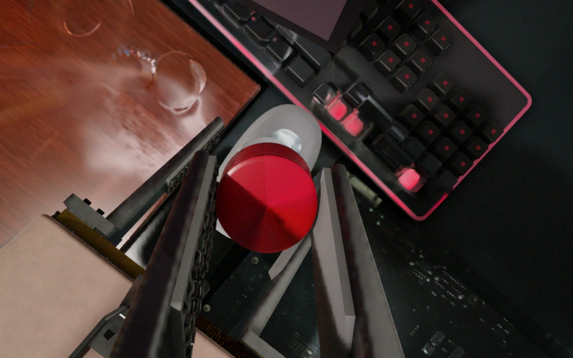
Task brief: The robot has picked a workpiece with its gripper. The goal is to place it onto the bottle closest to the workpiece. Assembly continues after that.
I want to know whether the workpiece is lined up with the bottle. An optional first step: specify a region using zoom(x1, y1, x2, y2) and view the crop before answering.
zoom(160, 90, 350, 280)
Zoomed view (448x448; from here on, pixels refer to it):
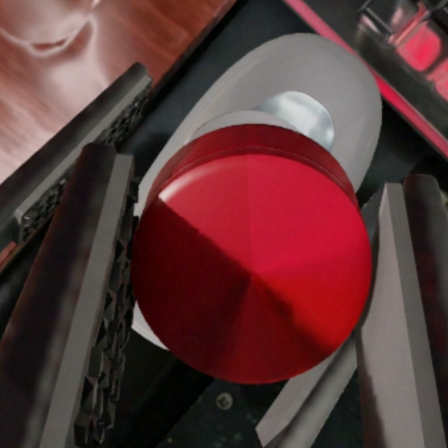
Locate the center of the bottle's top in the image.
(248, 184)
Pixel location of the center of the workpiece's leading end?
(253, 230)
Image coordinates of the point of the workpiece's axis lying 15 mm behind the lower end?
(252, 266)
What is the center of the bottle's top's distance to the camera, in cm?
15.4 cm
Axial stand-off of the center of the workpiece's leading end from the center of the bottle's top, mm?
Hard to tell from nearly end-on: roughly 15 to 31 mm. A look from the side would settle it.
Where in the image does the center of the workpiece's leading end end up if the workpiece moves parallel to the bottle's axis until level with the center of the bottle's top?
(251, 227)
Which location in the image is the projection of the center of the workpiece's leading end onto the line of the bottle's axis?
(250, 177)
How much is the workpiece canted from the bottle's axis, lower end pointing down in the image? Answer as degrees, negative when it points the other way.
-16
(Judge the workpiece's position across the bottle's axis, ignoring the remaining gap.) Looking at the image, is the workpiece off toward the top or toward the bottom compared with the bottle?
It's off toward the bottom of the image.
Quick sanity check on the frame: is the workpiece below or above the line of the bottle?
Below
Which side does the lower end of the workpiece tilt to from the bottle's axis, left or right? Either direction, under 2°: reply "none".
none
